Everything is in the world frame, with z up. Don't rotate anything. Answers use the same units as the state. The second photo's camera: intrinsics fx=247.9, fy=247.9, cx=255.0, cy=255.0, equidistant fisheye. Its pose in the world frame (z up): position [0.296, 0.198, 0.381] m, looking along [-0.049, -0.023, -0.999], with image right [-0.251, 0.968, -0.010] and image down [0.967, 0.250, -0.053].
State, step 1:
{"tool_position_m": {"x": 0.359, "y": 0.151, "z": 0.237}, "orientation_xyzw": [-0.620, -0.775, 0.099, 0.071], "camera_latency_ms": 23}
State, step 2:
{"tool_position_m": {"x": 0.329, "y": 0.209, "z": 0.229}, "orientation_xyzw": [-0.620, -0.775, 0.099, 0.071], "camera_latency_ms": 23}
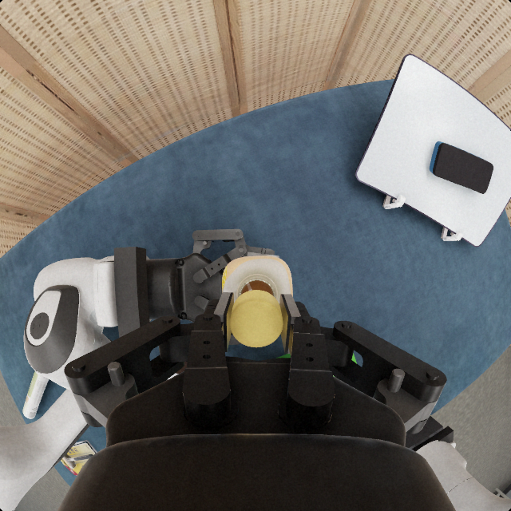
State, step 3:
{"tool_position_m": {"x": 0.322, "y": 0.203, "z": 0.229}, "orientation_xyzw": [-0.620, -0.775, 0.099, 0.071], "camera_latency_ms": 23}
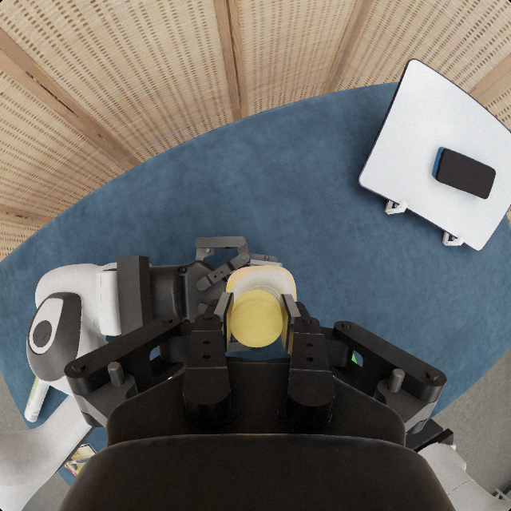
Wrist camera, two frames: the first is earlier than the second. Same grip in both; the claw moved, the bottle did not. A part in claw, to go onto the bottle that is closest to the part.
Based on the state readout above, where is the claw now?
{"x": 0.322, "y": 0.203, "z": 0.229}
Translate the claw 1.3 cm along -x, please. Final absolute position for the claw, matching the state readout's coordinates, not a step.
{"x": 0.309, "y": 0.203, "z": 0.229}
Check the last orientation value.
[-0.620, -0.775, 0.099, 0.071]
